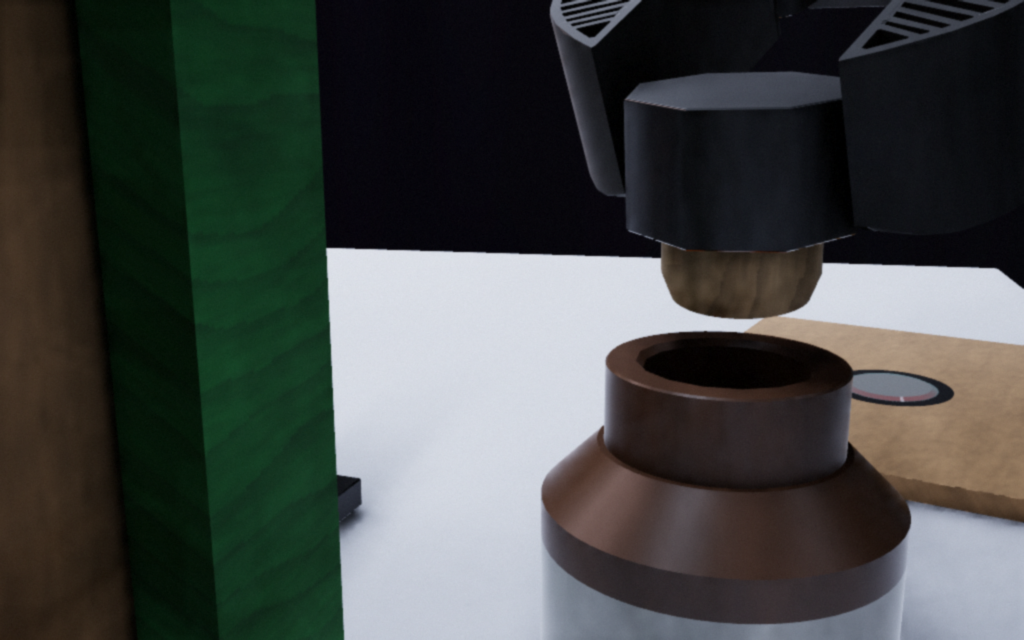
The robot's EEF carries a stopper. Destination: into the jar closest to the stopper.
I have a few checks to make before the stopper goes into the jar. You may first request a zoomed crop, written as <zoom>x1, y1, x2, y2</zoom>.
<zoom>574, 10, 1024, 460</zoom>
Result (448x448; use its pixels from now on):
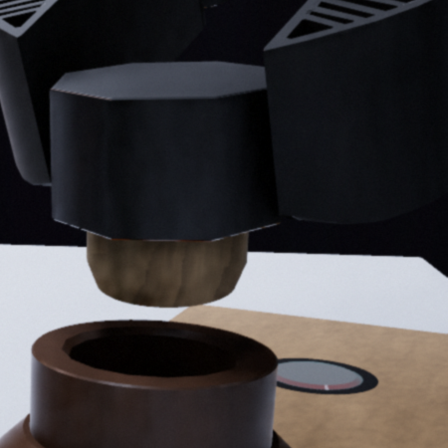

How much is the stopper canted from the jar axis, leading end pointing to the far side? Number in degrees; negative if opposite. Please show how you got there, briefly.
If it were straight, the stopper would be seen about 77° from end-on
It's seen about 71° from end-on
Its rear end leans 77 - 71 = 6° to the near side, so its leading end points to the far side
Final answer: 6

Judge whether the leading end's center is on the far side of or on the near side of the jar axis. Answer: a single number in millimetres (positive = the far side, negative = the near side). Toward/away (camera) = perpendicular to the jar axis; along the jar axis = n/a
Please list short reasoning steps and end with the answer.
Leading end at (165, 284), jar at (152, 349)
Gap along the axis ≈ 8.7 mm
Pushed straight in, it lands at (162, 344)
Its miss has a component of 6.2 px to the far side
Scale that way ≈ 1.93 px/mm
Offset = 6.2 / 1.93 = 3.2 mm
Final answer: 3.2

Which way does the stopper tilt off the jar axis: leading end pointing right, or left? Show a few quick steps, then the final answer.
Leading end at (165, 284)
20 mm back along its center line: (168, 145)
If it were straight, that would be at (172, 142)
The difference has a component of 4.3 px left
At about 7.51 px/mm, that's 4.3 / 7.51 = 0.6 mm
Its rear end leans asin(0.6 / 20) = 2° that way, so its leading end points right
Final answer: right

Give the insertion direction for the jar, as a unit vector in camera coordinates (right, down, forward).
[0.00, 0.97, 0.24]

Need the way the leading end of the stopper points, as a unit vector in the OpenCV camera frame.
[0.06, 0.94, 0.35]
